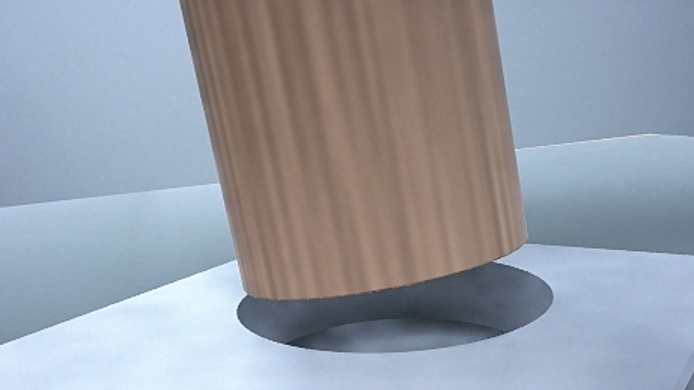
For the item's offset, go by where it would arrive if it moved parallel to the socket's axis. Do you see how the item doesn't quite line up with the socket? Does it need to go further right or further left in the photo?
It needs to go further right.

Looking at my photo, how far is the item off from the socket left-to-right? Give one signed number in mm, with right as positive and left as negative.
-1.0 mm

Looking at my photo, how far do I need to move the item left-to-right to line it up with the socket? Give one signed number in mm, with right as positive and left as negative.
+1.0 mm

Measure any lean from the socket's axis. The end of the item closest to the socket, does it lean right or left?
It leans right.

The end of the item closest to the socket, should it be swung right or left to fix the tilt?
It should be swung left.

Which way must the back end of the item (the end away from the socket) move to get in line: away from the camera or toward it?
Toward it
